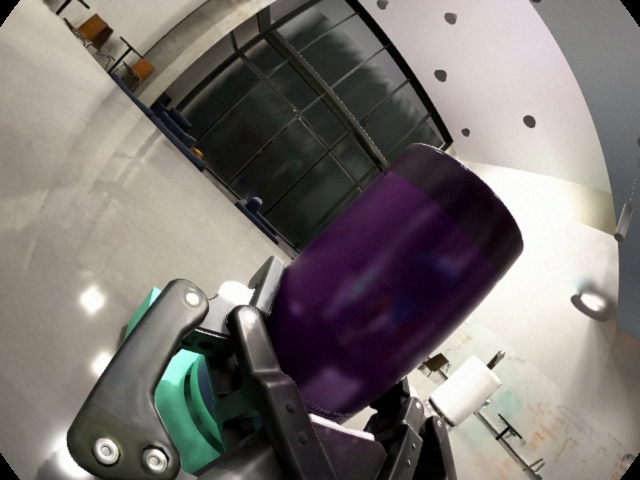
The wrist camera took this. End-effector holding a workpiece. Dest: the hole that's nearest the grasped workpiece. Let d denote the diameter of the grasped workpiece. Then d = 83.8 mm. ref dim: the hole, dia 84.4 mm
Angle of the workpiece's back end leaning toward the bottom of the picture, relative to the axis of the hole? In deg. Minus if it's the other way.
1

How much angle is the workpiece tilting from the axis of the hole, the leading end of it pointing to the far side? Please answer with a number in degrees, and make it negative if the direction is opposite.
12

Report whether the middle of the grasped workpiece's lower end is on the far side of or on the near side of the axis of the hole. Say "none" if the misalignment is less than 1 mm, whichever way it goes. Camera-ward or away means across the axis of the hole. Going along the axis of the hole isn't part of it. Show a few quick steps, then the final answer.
Leading end at (253, 397), hole at (244, 409)
Gap along the axis ≈ 9.0 mm
Pushed straight in, it lands at (244, 404)
Its miss has a component of 3.4 px to the far side
Scale that way ≈ 0.94 px/mm
Offset = 3.4 / 0.94 = 3.6 mm
=> Far side
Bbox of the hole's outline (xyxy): [183, 355, 295, 471]
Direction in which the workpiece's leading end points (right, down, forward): [-0.66, 0.72, 0.23]
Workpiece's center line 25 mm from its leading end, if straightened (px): (280, 375)
